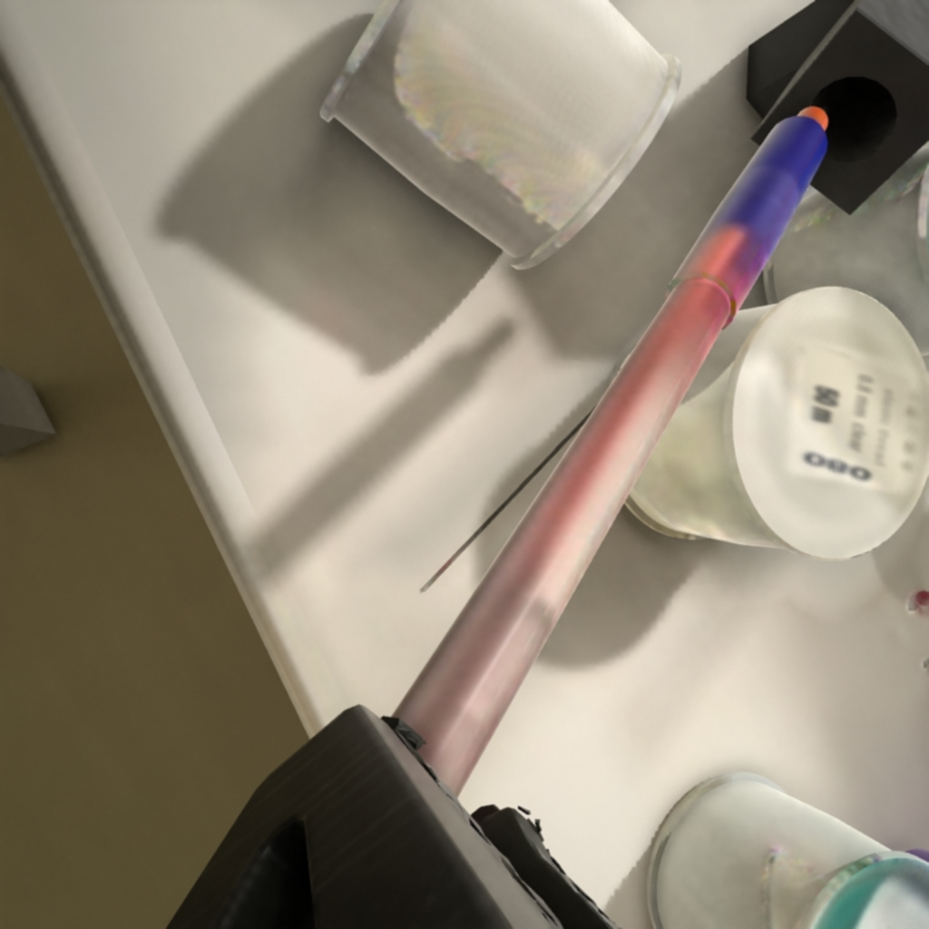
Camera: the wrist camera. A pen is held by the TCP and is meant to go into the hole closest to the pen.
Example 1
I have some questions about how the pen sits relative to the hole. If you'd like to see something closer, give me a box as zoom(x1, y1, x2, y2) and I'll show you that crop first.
zoom(669, 0, 929, 260)
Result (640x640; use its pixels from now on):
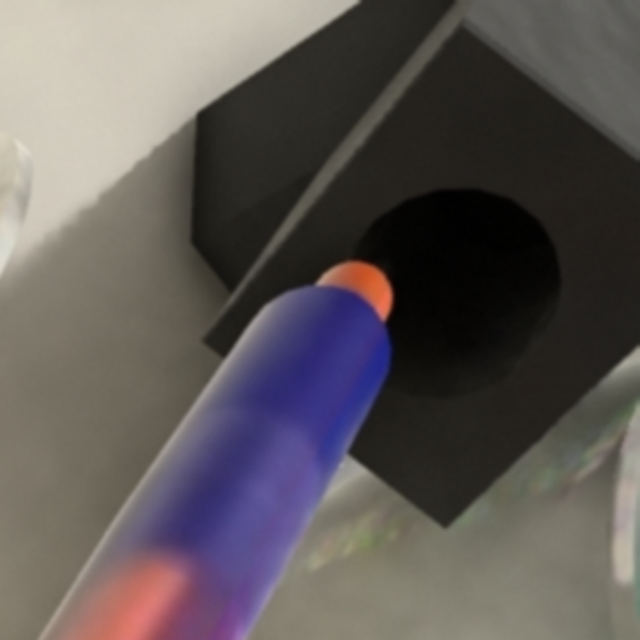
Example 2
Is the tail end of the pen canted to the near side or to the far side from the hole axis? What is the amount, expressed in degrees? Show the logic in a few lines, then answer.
If it were straight, the pen would be seen about 24° from end-on
It's seen about 23° from end-on
Its tail end leans 24 - 23 = 1° to the near side, so its leading end points to the far side
=> near side, 1 degree
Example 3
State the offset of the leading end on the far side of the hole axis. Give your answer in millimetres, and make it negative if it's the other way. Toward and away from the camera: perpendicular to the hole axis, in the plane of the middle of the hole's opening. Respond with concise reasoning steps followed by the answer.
Leading end at (356, 292), hole at (444, 296)
Gap along the axis ≈ 9.2 mm
Pushed straight in, it lands at (386, 244)
Its miss has a component of 24.4 px to the near side
Scale that way ≈ 14.21 px/mm
Offset = 24.4 / 14.21 = 1.7 mm
=> -1.7
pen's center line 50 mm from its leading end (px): (150, 629)
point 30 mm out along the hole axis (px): (346, 475)
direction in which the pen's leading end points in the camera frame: [0.49, -0.65, 0.58]
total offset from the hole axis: 6.0 mm
